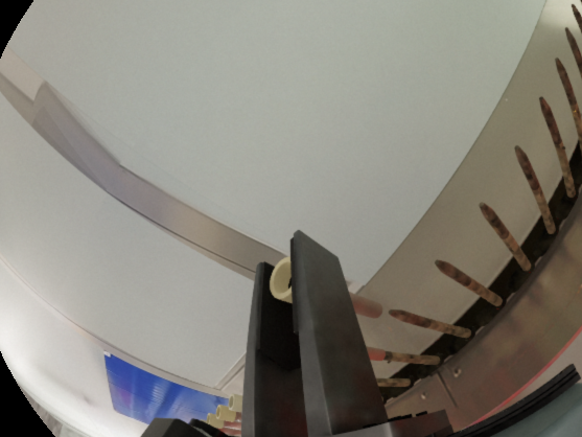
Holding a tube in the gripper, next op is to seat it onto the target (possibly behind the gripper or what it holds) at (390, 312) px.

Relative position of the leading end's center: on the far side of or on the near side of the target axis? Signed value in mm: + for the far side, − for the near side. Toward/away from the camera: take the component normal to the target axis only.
1
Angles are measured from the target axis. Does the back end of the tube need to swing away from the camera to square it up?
Yes
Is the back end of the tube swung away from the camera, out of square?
No
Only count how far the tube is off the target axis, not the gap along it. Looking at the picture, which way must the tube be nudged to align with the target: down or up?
Up
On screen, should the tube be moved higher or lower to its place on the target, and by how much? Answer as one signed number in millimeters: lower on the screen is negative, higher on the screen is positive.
+2 mm
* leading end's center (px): (375, 310)
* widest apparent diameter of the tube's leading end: 17 px
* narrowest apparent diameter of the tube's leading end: 14 px
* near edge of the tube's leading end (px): (382, 312)
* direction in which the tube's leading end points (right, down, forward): [0.66, 0.48, 0.58]
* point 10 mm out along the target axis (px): (381, 309)
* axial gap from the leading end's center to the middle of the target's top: 15 mm
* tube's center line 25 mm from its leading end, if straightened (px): (349, 301)
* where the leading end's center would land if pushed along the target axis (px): (388, 314)
